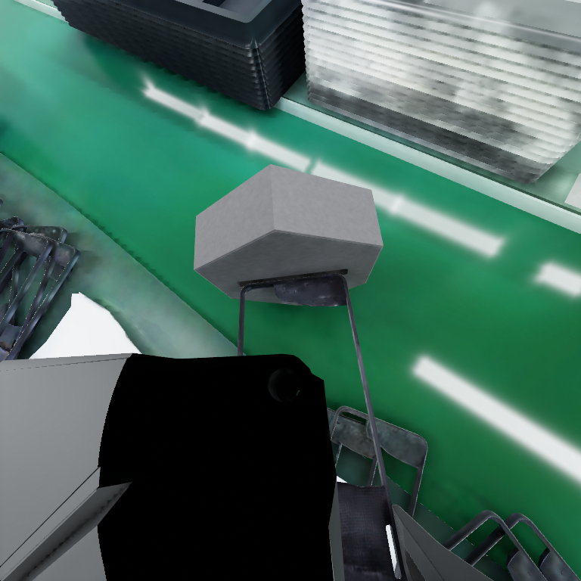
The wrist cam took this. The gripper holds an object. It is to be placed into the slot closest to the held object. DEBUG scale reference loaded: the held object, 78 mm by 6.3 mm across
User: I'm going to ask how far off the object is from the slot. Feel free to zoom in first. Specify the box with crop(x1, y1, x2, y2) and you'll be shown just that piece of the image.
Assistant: crop(210, 220, 390, 400)
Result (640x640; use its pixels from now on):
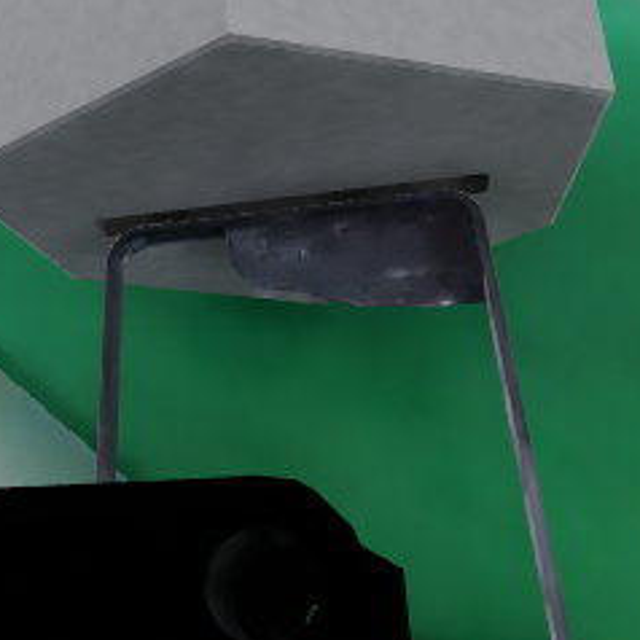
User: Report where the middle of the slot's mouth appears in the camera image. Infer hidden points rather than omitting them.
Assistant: (290, 206)
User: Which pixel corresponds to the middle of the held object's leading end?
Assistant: (291, 213)
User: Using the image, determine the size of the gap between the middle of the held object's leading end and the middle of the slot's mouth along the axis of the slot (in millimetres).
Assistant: 1.6 mm
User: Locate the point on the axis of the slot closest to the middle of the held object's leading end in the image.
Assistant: (290, 213)
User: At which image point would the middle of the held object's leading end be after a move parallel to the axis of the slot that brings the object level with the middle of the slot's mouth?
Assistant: (291, 206)
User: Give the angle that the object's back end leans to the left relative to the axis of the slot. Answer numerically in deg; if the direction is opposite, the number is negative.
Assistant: +1
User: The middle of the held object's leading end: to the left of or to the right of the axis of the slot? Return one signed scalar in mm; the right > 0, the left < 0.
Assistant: +0.2
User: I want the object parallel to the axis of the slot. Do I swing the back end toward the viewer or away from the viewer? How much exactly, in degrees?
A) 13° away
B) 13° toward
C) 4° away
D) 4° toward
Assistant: A
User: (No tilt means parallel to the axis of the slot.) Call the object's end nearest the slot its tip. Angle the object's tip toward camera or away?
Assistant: toward
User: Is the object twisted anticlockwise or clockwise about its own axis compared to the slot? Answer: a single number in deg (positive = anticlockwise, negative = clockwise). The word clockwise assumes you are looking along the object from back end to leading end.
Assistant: -1
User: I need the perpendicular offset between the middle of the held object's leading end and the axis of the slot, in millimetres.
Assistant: 0.4 mm
